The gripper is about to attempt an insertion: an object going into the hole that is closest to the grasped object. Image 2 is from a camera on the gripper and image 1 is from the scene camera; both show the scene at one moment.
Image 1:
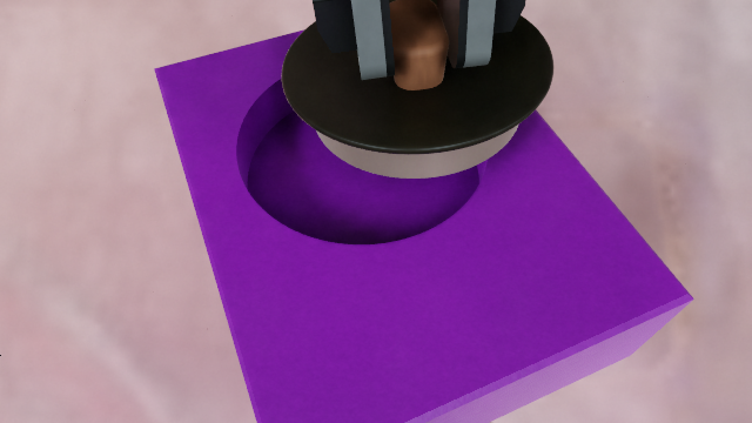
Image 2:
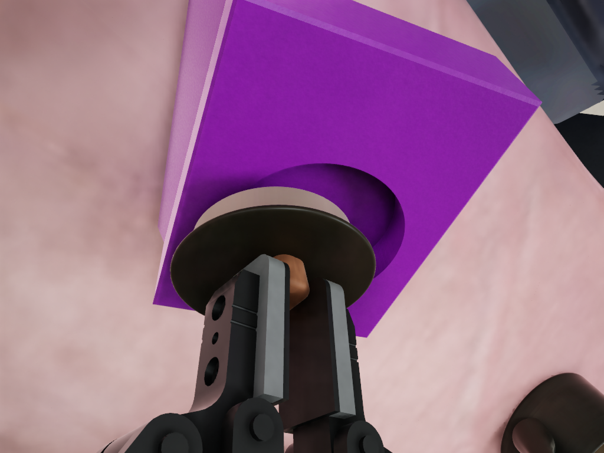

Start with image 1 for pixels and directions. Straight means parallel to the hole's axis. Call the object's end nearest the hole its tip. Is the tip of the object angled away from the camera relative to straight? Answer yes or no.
no
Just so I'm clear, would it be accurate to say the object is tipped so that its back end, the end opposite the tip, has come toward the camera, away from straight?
No
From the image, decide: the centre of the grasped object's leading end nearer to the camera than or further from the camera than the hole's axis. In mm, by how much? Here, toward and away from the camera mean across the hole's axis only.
further, 6.4 mm
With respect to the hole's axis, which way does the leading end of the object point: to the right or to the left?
right
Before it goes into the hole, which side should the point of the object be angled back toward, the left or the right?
It should be angled back toward the left.
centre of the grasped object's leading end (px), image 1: (415, 105)
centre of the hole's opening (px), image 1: (362, 137)
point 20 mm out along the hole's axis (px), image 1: (360, 73)
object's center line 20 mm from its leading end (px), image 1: (414, 31)
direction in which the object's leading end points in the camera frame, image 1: [0.07, 0.65, 0.76]
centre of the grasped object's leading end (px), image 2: (273, 243)
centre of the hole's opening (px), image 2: (313, 240)
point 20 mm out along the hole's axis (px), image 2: (320, 286)
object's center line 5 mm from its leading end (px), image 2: (273, 255)
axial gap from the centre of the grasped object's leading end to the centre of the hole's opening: 4.9 mm
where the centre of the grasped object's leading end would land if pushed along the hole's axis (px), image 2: (272, 232)
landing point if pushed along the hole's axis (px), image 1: (414, 120)
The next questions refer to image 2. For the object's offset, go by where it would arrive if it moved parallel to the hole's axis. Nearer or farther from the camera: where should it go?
farther
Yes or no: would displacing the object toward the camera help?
No
